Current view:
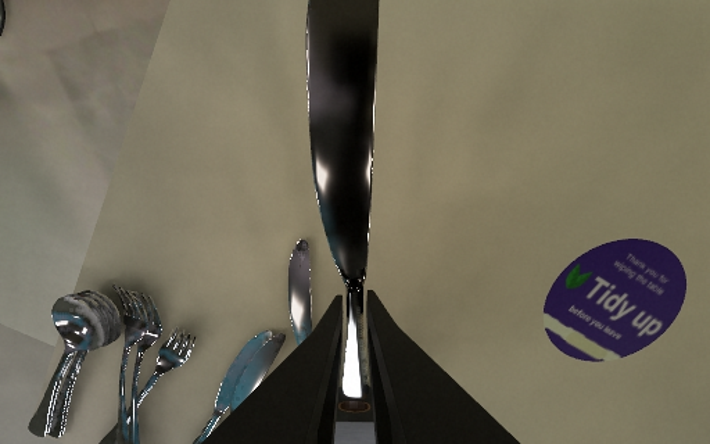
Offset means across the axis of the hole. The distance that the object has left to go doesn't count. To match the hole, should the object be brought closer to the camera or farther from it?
Closer
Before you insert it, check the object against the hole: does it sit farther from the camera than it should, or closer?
Farther
